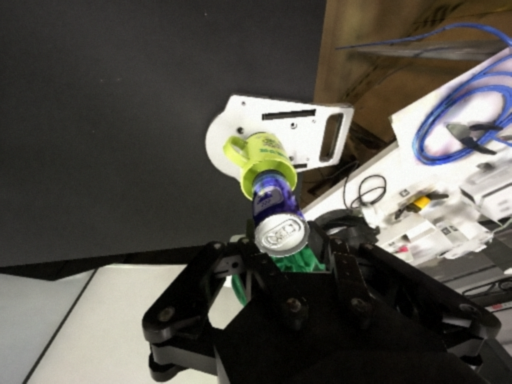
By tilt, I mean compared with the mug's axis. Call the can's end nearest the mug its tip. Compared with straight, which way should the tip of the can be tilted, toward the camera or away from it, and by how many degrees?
Toward the camera, 12°

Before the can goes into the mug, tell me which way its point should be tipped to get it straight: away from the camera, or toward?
Toward

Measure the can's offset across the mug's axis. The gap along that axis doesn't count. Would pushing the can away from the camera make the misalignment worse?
No
